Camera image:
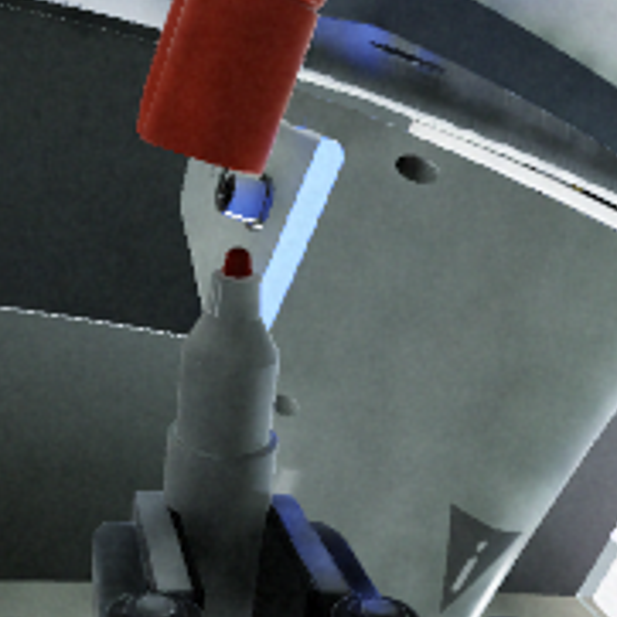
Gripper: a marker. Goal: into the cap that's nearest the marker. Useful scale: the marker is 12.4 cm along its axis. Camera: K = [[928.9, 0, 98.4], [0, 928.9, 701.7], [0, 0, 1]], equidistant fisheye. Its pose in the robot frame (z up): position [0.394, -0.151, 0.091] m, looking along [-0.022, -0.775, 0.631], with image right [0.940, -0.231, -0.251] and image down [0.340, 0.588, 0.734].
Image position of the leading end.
x=239, y=247
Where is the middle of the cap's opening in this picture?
x=201, y=154
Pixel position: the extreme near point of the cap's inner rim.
x=198, y=158
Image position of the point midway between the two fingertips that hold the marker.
x=206, y=545
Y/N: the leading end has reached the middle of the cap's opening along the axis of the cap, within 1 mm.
no
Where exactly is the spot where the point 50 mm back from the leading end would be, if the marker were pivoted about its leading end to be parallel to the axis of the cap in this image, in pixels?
x=141, y=539
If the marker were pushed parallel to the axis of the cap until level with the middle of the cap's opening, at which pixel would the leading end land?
x=264, y=171
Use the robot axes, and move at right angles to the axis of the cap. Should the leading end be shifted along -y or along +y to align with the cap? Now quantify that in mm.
Hard to tell from this view: somewhere between 7 mm -y and 7 mm +y. A closer look or another angle would help.
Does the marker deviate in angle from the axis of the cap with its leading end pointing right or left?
left
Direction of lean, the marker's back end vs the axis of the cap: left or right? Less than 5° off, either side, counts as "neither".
right
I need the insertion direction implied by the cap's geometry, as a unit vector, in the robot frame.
[0.00, 0.00, -1.00]
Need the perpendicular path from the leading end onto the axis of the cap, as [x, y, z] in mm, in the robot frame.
[-8.3, 4.9, 0.0]
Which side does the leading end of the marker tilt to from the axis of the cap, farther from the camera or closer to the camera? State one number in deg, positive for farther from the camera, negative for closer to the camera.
-5
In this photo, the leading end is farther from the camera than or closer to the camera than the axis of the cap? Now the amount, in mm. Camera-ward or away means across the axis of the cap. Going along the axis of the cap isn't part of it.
Unclear from this view: probably between 14 mm closer and 7 mm farther. A closer look or another angle would help.
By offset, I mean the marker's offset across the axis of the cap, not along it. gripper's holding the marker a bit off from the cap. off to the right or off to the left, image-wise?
to the right
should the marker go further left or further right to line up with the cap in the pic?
further left
